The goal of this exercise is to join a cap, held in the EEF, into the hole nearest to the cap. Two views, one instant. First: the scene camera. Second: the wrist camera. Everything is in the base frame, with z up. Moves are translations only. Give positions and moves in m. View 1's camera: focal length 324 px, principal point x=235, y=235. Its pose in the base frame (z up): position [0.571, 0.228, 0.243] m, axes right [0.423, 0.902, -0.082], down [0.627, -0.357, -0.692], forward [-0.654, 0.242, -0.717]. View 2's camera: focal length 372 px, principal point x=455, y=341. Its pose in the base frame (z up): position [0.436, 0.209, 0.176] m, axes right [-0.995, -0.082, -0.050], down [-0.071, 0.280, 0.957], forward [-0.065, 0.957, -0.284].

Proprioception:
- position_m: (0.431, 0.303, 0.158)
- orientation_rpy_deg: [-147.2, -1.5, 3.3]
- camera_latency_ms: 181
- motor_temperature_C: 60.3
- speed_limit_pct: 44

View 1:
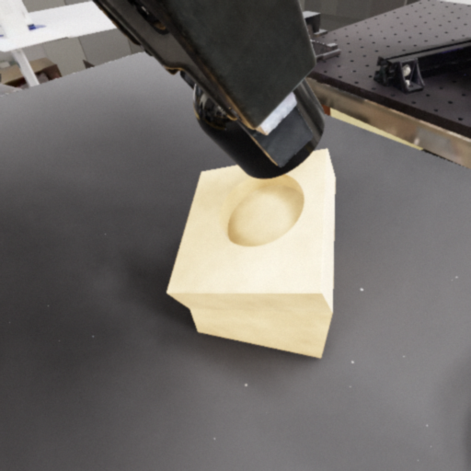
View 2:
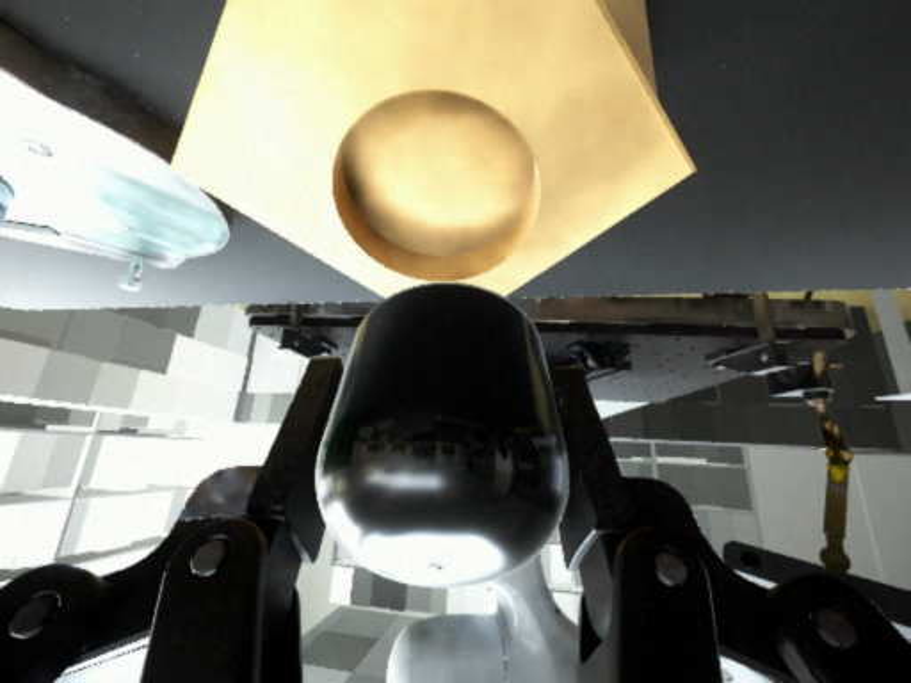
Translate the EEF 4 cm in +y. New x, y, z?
(0.431, 0.343, 0.158)
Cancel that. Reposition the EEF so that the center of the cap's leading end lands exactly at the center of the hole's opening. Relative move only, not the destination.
(0.006, -0.016, -0.039)
